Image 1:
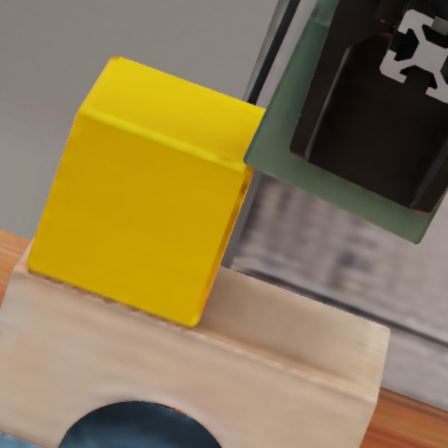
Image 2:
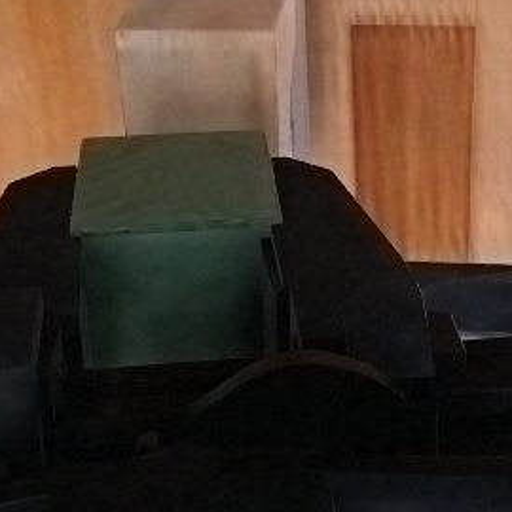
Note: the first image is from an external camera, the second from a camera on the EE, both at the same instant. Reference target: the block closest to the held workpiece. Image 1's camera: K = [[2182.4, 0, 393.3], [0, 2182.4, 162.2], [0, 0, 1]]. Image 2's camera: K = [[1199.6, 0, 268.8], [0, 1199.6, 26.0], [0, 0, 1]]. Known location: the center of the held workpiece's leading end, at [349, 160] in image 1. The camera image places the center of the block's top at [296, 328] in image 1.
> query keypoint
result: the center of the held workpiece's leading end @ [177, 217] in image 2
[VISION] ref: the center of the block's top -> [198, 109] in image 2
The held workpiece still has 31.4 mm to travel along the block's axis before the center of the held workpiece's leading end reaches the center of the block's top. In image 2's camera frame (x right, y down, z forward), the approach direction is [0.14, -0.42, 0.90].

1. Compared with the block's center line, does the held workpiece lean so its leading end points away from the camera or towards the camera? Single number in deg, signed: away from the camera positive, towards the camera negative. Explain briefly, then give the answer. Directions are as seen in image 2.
Leading end at [177, 217]
20 mm back along its center line: [179, 286]
If it were straight, that would be at [148, 295]
The difference has a component of 16.3 px towards the camera
At about 5.54 px/mm, that's 16.3 / 5.54 = 2.9 mm
Its tail end leans asin(2.9 / 20) = 8° that way, so its leading end points away from the camera
Final answer: +8

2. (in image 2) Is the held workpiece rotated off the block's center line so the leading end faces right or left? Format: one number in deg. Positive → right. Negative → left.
-11

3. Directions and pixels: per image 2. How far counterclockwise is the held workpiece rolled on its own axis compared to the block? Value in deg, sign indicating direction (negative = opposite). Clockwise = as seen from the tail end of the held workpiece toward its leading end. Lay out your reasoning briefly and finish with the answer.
Across its leading end, its midline runs from [87, 221] to [266, 212]
Matched to the block, that would run from [87, 224] to [266, 209]
So it's rolled about 2° clockwise
Final answer: -2

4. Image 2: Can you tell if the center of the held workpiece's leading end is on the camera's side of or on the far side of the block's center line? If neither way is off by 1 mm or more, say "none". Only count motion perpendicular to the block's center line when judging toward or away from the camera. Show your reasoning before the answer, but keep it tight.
Image 2: leading end at [177, 217], block at [198, 109]
Image 1: leading end at [349, 160], block at [296, 328]
Let g be the gap along the axis, d the offset away from image 2's camera, and s the offset to the right in image 2
s ≈ 3.1 mm
In image 2 it looks 17.0 mm out along the axis: 0.52 g + 0.86 d - 0.01 s = 17.0
In image 1 it looks 27.7 mm out along the axis: 0.91 g + 0.14 d - 0.38 s = 27.7
Solving: g = 31.6 mm, d = 0.7 mm
Final answer: none
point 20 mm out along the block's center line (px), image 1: [338, 222]
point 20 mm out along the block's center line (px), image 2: [176, 167]
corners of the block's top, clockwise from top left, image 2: [110, 29], [274, 31], [283, 186], [128, 181]
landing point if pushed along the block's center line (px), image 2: [212, 119]
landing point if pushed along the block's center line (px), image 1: [282, 330]

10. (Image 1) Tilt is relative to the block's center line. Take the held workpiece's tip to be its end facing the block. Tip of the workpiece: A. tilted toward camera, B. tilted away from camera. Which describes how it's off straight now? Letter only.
B

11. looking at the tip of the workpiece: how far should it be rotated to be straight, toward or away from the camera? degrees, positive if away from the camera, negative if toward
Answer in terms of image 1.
-13°

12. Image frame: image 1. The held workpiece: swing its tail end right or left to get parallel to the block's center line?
left
